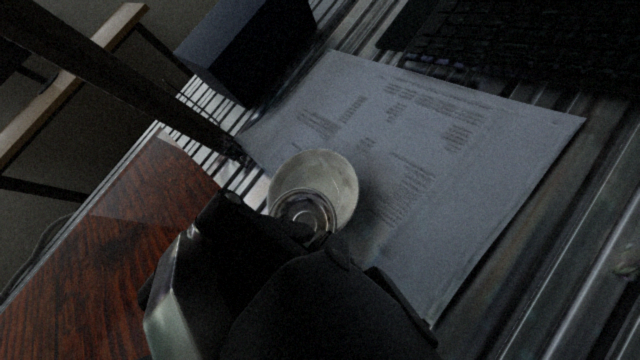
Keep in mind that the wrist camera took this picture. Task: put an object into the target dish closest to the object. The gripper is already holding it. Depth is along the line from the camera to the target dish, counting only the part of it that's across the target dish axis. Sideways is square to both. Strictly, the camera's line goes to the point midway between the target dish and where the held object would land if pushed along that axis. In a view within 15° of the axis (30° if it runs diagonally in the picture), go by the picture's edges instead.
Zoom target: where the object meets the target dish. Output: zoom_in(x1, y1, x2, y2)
zoom_in(170, 50, 480, 360)
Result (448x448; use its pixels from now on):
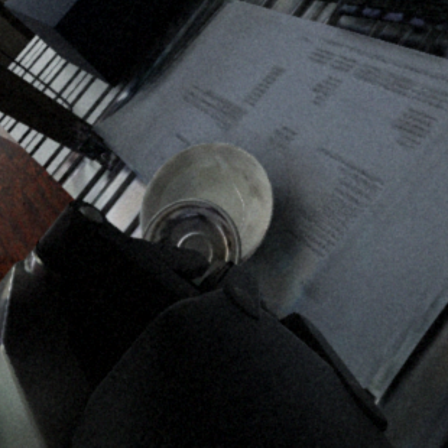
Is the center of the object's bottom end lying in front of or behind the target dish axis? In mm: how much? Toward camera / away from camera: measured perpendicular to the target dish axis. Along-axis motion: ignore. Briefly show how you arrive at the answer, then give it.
Leading end at (195,253), target dish at (200,204)
Gap along the axis ≈ 4.2 mm
Pushed straight in, it lands at (198,254)
Its miss has a component of 23.1 px toward the viewer
Scale that way ≈ 1.31 px/mm
Offset = 23.1 / 1.31 = 17.6 mm
=> In front, 17.6 mm
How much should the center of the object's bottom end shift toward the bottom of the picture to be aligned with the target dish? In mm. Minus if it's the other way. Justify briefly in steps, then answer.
Leading end at (195,253), target dish at (200,204)
Gap along the axis ≈ 4.2 mm
Pushed straight in, it lands at (198,254)
Its miss has a component of 44.2 px toward the bottom of the picture
Scale that way ≈ 1.51 px/mm
Offset = 44.2 / 1.51 = 29.3 mm
=> -29.3
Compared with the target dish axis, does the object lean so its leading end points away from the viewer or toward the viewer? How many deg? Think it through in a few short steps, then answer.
If it were straight, the object would be seen about 27° from end-on
It's seen about 22° from end-on
Its tail end leans 27 - 22 = 5° toward the viewer, so its leading end points away from the viewer
=> Away, 5 deg
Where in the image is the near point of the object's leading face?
(227,272)
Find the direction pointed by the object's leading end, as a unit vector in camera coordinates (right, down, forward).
[0.29, 0.32, 0.90]
